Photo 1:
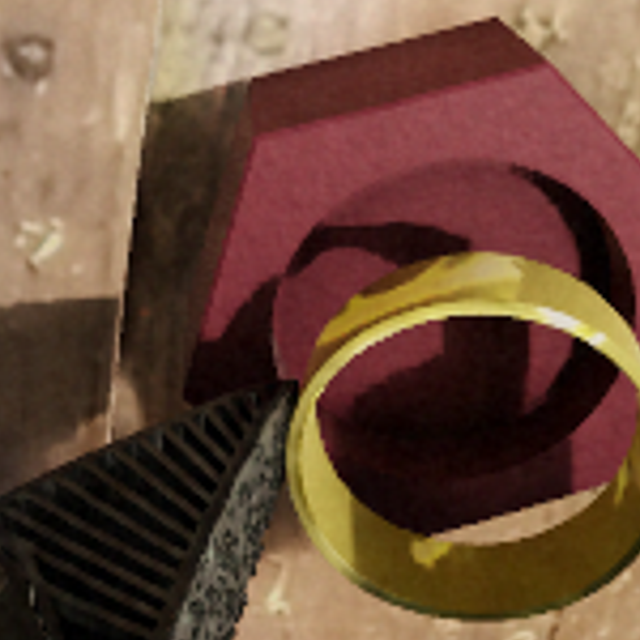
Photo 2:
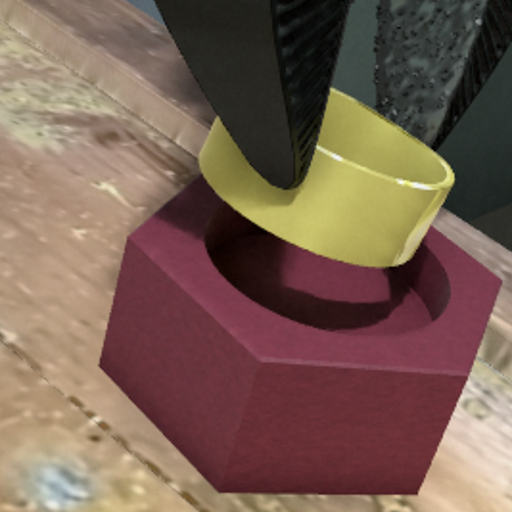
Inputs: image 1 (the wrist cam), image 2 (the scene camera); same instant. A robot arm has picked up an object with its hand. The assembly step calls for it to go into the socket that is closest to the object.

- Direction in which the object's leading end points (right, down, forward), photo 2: [-0.49, 0.82, 0.30]
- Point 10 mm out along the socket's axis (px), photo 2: (344, 221)
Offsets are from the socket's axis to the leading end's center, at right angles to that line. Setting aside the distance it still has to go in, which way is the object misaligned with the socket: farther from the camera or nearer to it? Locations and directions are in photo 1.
Farther
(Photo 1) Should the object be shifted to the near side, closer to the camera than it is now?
Yes
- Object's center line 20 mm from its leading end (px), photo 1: (481, 474)
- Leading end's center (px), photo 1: (477, 410)
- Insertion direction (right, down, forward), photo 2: [-0.35, 0.82, 0.45]
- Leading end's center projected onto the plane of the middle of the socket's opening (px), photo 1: (464, 378)
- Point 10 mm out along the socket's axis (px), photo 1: (472, 360)
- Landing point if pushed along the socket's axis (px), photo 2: (297, 241)
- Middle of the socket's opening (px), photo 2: (331, 258)
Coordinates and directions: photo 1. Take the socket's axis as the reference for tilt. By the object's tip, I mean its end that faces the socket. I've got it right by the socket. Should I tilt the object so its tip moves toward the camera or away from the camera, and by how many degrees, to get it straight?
Tip toward the camera, 8.7°
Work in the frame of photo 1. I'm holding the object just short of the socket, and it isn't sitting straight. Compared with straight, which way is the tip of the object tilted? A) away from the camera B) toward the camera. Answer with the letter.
A
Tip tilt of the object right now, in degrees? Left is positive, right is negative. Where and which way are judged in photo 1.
-7.9°
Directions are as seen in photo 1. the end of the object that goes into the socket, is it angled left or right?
right
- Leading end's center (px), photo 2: (309, 204)
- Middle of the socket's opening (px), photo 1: (458, 330)
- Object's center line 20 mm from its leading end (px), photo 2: (349, 127)
